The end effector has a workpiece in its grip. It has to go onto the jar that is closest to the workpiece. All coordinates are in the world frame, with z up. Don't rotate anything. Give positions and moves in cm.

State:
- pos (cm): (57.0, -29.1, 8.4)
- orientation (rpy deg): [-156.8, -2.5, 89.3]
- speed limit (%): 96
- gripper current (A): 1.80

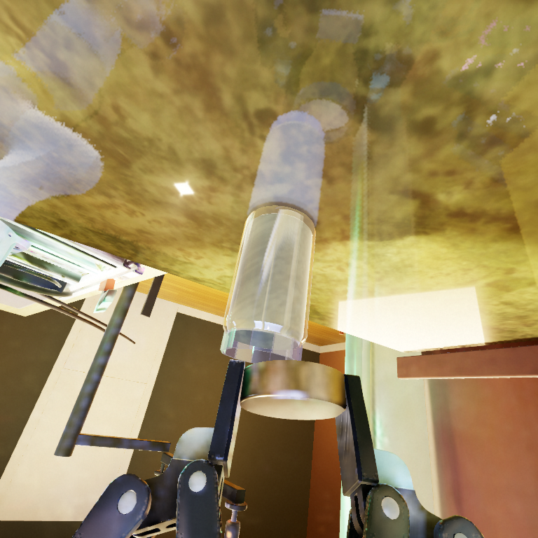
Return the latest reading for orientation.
[-156.8, -2.5, 89.3]

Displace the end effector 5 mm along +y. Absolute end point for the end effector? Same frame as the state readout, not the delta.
(57.0, -28.6, 8.4)
